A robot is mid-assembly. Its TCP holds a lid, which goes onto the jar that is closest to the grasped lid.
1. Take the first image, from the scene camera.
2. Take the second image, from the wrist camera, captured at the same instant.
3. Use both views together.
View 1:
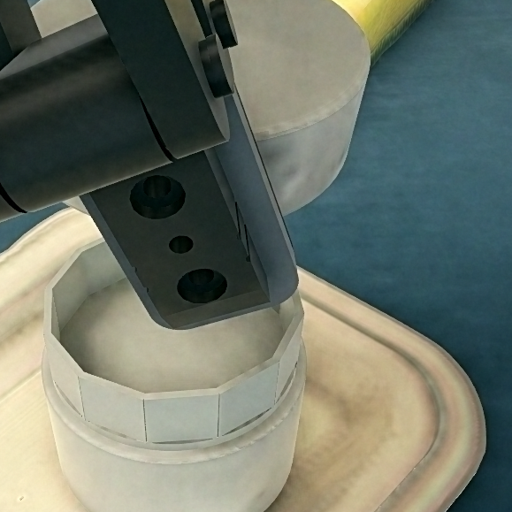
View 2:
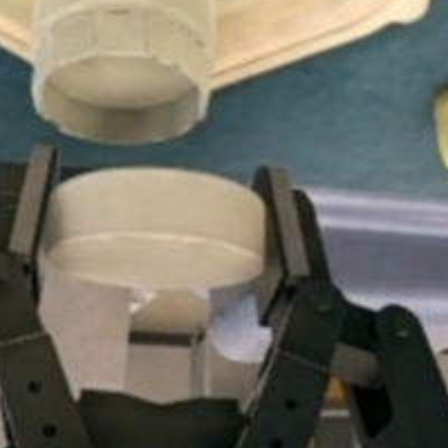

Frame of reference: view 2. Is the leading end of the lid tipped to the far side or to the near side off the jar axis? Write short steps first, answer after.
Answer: If it were straight, the lid would be seen about 67° from end-on
It's seen about 71° from end-on
Its rear end leans 71 - 67 = 4° to the far side, so its leading end points to the near side
So: Near side
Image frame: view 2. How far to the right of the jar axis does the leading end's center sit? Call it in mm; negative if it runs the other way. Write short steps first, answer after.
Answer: Leading end at (157,206), jar at (120,103)
Gap along the axis ≈ 27.7 mm
Pushed straight on, it lands at (160,111)
Its miss has a component of 40.2 px right
Scale that way ≈ 3.74 px/mm
Offset = 40.2 / 3.74 = 10.7 mm
So: 10.7
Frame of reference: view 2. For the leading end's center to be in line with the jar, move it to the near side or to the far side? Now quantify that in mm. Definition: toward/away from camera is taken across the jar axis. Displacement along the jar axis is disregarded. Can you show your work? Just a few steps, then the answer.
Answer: View 2: leading end at (157,206), jar at (120,103)
View 1: leading end at (179,131), jar at (169,299)
Let g be the gap along the axis, d the offset away from view 2's camera, and s the offset to the right in view 2
s ≈ 10.7 mm
In view 2 it looks 25.1 mm out along the axis: 0.85 g + 0.53 d - 0.02 s = 25.1
In view 1 it looks 2.5 mm across the axis (right is positive): 1.0 d - 0.07 s = 2.5
Solving: g = 27.8 mm, d = 3.2 mm
So: Near side, 3.2 mm
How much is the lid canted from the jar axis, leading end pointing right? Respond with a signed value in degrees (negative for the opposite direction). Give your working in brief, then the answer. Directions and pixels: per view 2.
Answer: Leading end at (157,206)
10 mm back along its center line: (155,244)
If it were straight, that would be at (156,243)
The difference has a component of 0.6 px left
At about 4.05 px/mm, that's 0.6 / 4.05 = 0.1 mm
Its rear end leans asin(0.1 / 10) = 1° that way, so its leading end points right
So: 1
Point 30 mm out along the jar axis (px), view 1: (165,158)
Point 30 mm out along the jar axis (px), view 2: (114,207)
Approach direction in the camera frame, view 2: [0.06, -0.93, 0.37]
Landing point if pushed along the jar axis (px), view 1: (181,259)
